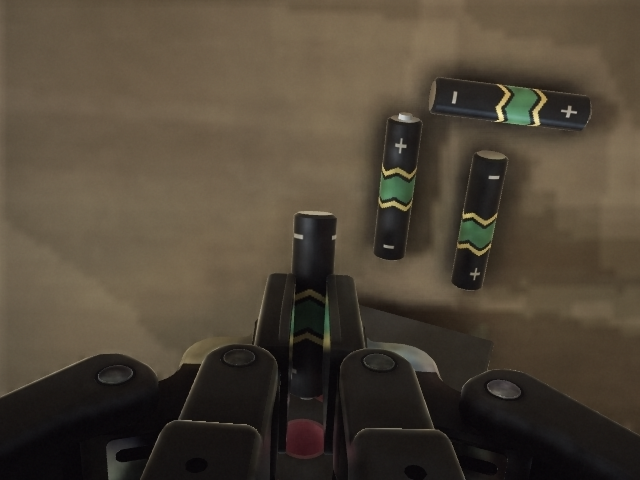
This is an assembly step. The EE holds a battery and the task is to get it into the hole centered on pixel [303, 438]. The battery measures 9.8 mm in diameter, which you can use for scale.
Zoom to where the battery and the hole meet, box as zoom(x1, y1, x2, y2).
zoom(170, 210, 420, 460)
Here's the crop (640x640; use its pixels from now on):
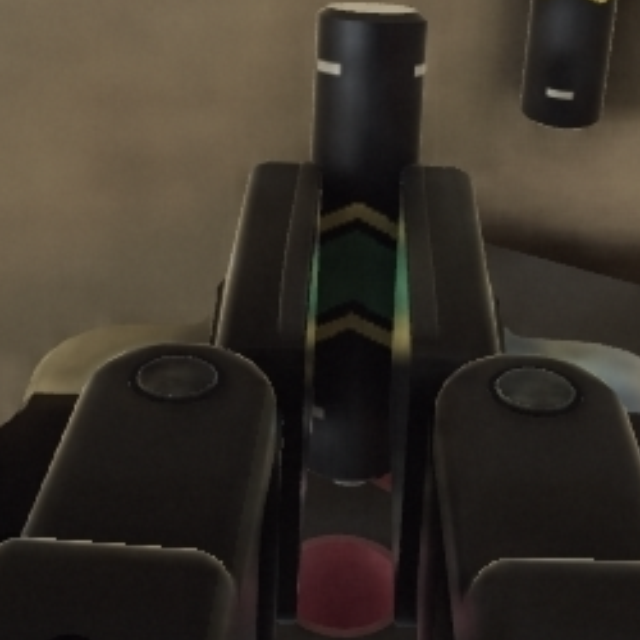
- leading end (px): (348, 477)

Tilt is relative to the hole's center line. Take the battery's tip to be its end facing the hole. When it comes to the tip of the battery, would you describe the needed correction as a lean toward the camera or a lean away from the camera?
Away

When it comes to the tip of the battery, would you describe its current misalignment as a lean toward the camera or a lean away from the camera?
Toward
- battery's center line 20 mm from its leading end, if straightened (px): (363, 296)
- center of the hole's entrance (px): (341, 583)

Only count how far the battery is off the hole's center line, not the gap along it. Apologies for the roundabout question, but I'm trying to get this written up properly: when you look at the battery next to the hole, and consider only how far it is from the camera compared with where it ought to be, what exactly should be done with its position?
Move it closer to the camera
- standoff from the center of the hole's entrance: 5.9 mm
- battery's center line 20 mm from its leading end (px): (359, 267)
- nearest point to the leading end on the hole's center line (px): (345, 532)
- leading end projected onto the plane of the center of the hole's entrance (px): (344, 527)
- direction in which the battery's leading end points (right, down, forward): [-0.05, 0.99, 0.15]
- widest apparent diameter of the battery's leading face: 92 px
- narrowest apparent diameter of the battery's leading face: 37 px
